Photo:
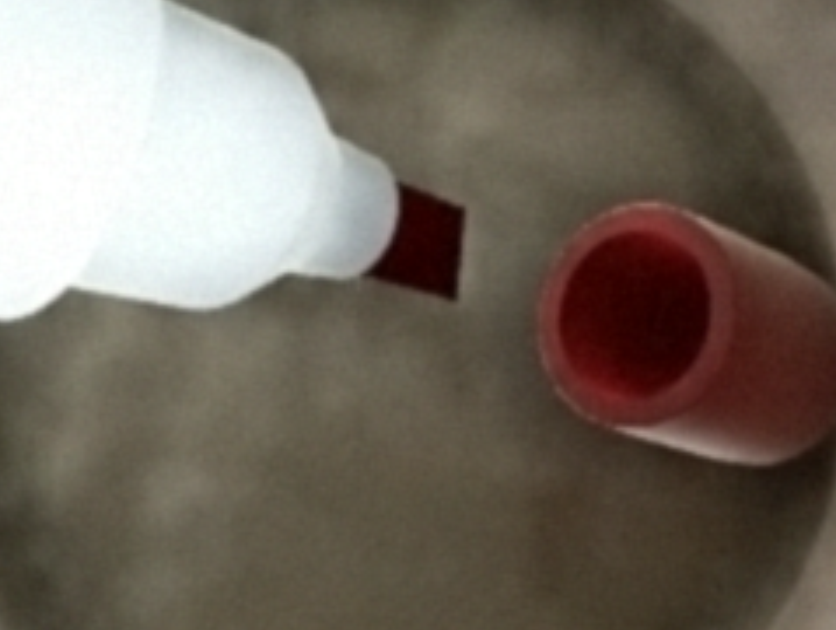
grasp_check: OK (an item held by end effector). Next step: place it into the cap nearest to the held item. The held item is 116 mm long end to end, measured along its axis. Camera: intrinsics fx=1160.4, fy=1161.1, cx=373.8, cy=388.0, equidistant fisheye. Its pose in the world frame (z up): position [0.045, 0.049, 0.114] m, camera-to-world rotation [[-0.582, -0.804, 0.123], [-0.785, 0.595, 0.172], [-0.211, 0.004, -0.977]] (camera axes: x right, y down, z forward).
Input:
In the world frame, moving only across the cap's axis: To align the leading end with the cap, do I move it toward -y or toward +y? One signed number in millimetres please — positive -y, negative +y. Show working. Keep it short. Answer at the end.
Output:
Move toward the bottom of the picture ≈ -0.6 mm, along [-0.55, 0.83, -0.06]
Move away from the viewer ≈ 2.9 mm, along [0.74, 0.46, -0.48]
y: -0.6 × 0.83 + 2.9 × 0.46 = 0.8 mm
=> -0.8
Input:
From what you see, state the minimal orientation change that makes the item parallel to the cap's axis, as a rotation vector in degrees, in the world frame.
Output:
[1, -2, 0]
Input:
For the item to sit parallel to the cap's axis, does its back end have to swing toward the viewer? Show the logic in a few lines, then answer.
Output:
Leading end at (444, 259)
20 mm back along its center line: (131, 161)
If it were straight, that would be at (142, 162)
The difference has a component of 10.4 px away from the viewer
At about 14.13 px/mm, that's 10.4 / 14.13 = 0.7 mm
Its back end leans asin(0.7 / 20) = 2° that way, so its leading end points toward the viewer
=> yes
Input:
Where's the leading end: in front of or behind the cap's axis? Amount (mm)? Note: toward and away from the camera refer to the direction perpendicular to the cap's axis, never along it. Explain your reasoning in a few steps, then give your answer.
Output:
Leading end at (444, 259), cap at (632, 314)
Gap along the axis ≈ 25.5 mm
Pushed straight in, it lands at (662, 334)
Its miss has a component of 35.2 px toward the viewer
Scale that way ≈ 12.35 px/mm
Offset = 35.2 / 12.35 = 2.9 mm
=> in front, 2.9 mm
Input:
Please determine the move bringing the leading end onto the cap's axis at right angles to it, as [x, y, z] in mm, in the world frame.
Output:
[2.5, 0.8, -1.3]
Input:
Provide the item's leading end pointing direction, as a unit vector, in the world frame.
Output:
[-0.40, -0.33, -0.85]
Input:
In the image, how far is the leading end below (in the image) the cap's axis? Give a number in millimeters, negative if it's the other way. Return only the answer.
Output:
0.6
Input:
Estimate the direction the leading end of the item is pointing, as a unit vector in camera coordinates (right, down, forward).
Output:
[0.67, 0.12, 0.73]
